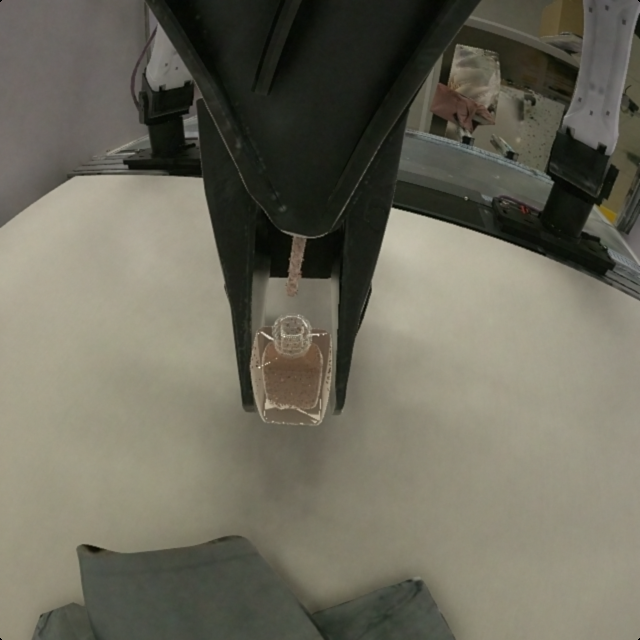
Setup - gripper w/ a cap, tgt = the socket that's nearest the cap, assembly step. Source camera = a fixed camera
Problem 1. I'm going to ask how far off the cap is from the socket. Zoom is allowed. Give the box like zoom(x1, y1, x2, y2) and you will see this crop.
zoom(200, 190, 360, 350)
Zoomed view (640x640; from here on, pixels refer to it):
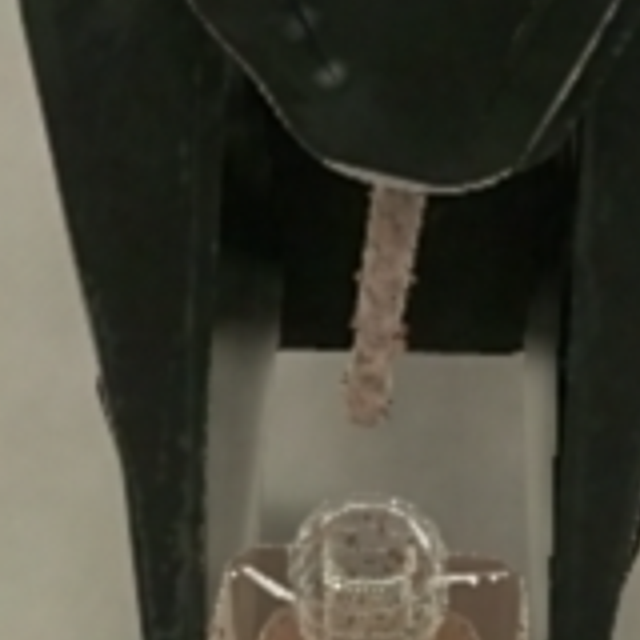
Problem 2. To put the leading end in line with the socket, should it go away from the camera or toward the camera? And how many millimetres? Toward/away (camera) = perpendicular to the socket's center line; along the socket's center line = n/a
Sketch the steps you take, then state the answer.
Leading end at (366, 420), socket at (368, 541)
Gap along the axis ≈ 1.0 mm
Pushed straight in, it lands at (366, 430)
Its miss has a component of 110.7 px away from the camera
Scale that way ≈ 9.32 px/mm
Offset = 110.7 / 9.32 = 11.9 mm
Answer: toward, 11.9 mm
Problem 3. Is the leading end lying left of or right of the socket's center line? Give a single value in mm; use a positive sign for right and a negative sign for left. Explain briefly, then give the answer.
Leading end at (366, 420), socket at (368, 541)
Gap along the axis ≈ 1.0 mm
Pushed straight in, it lands at (366, 430)
Its miss has a component of 0.3 px left
Scale that way ≈ 13.07 px/mm
Offset = 0.3 / 13.07 = 0.0 mm
Answer: 0.0
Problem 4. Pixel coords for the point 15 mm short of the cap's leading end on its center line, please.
(392, 262)
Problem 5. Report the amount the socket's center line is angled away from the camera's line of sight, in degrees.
42 degrees
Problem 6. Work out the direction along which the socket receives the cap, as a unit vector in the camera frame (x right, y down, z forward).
[-0.05, 0.68, 0.73]
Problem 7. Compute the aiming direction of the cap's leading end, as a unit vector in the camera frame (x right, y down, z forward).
[-0.18, 0.71, 0.68]
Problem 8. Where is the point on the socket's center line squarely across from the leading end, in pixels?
(368, 531)
